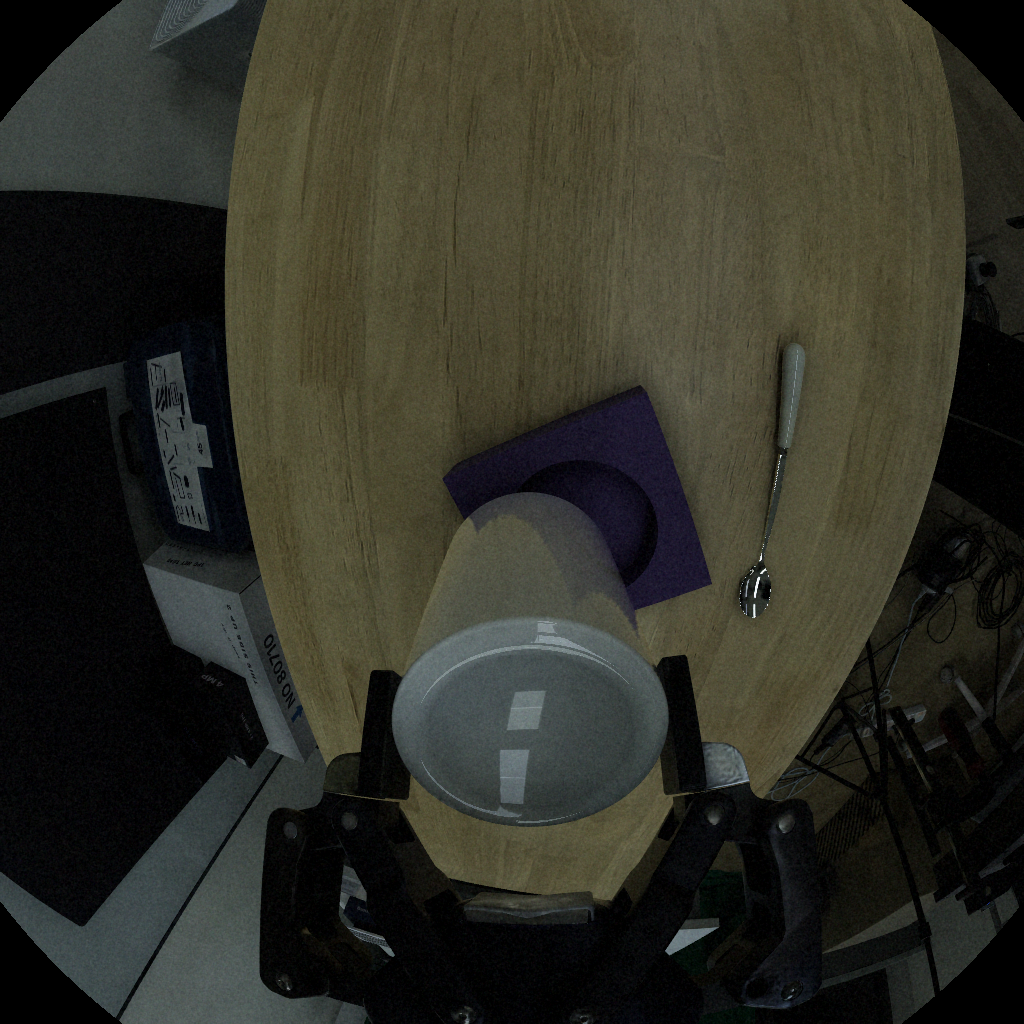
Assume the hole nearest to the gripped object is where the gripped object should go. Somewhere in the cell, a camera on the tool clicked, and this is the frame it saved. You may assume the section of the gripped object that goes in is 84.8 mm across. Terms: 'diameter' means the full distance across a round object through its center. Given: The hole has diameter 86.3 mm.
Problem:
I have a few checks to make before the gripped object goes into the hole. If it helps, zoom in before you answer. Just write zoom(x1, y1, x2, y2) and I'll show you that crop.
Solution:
zoom(290, 270, 890, 870)
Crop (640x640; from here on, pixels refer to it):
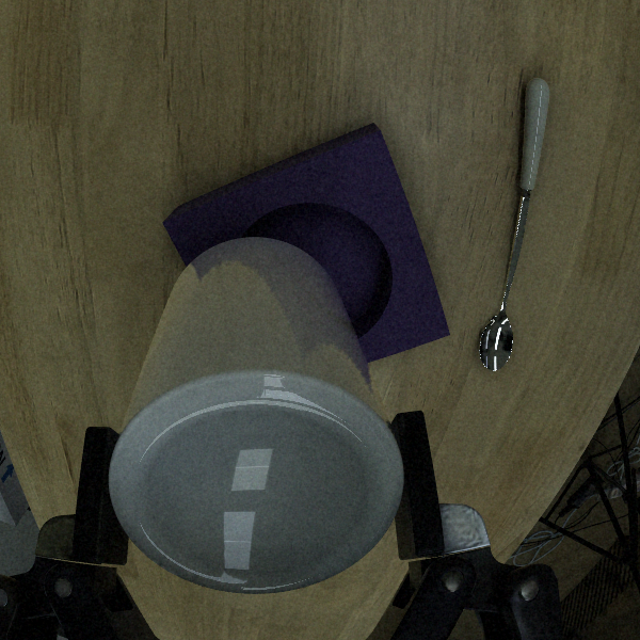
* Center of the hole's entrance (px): [310, 283]
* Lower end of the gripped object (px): [254, 325]
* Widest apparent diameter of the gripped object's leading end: 177 px
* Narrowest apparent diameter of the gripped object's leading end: 167 px
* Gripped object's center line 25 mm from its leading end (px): [255, 345]
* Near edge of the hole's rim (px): [324, 203]
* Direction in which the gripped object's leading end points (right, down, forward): [0.03, -0.19, 0.98]
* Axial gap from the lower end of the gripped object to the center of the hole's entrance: 31.5 mm
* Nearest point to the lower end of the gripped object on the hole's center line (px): [308, 313]
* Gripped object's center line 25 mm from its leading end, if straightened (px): [247, 356]
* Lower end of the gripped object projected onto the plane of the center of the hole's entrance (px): [262, 294]
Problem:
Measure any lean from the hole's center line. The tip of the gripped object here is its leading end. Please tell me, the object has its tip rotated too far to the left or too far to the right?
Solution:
Too far to the left.
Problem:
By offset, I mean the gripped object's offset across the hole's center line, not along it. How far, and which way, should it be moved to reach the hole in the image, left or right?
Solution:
23.5 mm right
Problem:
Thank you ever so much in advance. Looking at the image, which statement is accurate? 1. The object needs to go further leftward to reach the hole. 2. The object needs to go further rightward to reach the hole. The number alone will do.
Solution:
2
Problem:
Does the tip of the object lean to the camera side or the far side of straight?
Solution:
It leans to the far side, by 14°.
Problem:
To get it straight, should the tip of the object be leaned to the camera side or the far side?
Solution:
Lean it 14° to the camera side.
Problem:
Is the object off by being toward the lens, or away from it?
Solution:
Away from the lens, 11.3 mm.
